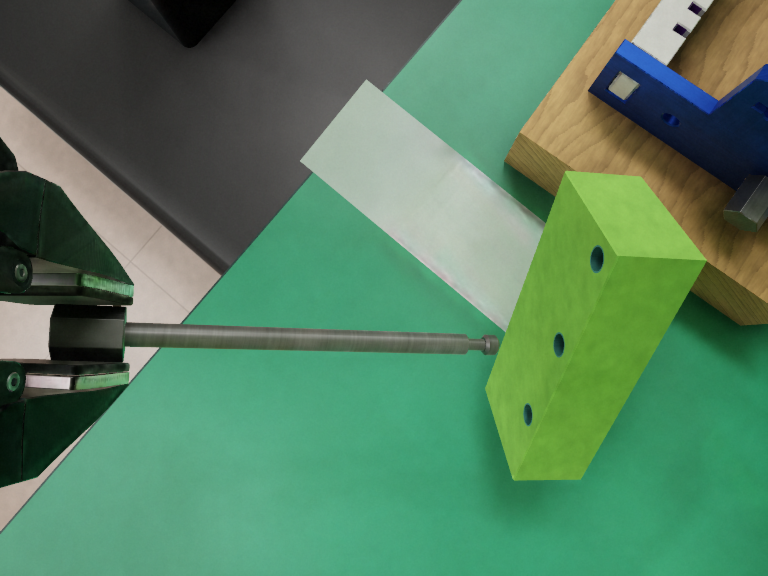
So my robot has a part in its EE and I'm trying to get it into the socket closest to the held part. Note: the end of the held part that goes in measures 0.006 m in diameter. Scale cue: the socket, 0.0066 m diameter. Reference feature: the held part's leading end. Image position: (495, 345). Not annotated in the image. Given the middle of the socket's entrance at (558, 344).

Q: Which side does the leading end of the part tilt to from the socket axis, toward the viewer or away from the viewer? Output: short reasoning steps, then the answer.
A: If it were straight, the part would be seen about 70° from end-on
It's seen about 62° from end-on
Its back end leans 70 - 62 = 8° toward the viewer, so its leading end points away from the viewer
So: Away

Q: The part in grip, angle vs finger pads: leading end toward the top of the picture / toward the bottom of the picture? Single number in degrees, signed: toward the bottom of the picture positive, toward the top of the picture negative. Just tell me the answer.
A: -1

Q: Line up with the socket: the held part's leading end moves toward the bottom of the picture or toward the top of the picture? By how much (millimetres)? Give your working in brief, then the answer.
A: Leading end at (495, 345), socket at (558, 344)
Gap along the axis ≈ 19.0 mm
Pushed straight in, it lands at (556, 346)
Its miss has a component of 1.9 px toward the bottom of the picture
Scale that way ≈ 3.38 px/mm
Offset = 1.9 / 3.38 = 0.6 mm
So: Up, 0.6 mm

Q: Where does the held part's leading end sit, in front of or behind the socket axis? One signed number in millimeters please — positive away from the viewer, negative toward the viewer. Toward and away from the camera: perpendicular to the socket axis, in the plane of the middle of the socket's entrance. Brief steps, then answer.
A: Leading end at (495, 345), socket at (558, 344)
Gap along the axis ≈ 19.0 mm
Pushed straight in, it lands at (556, 346)
Its miss has a component of 2.3 px away from the viewer
Scale that way ≈ 1.5 px/mm
Offset = 2.3 / 1.5 = 1.5 mm
So: +1.5

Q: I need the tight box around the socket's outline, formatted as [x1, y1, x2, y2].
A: [554, 333, 563, 356]

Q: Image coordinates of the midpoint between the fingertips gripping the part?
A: (76, 333)

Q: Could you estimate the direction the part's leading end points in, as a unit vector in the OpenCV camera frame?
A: [0.95, 0.05, 0.32]

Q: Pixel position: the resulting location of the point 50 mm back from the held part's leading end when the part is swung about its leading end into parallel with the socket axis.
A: (325, 340)

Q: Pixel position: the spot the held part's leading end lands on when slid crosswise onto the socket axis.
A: (497, 343)
